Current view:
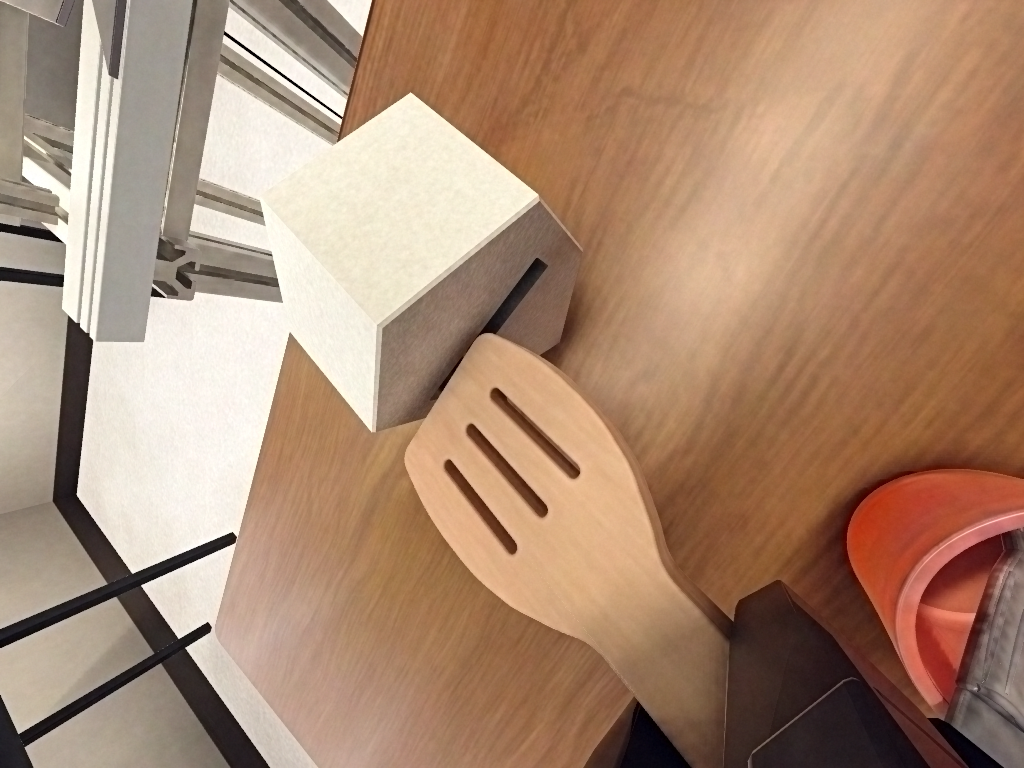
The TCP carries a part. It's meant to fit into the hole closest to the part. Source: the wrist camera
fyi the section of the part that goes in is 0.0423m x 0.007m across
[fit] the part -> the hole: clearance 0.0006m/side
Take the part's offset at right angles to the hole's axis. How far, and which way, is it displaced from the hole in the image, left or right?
16.4 mm left

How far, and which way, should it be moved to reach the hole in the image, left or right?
16.4 mm right

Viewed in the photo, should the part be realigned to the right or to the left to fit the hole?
Right

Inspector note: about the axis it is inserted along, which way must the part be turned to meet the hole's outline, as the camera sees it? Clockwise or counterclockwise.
counterclockwise

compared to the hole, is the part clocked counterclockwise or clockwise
clockwise

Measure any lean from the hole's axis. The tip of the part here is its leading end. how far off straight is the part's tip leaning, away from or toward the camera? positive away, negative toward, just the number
+16°
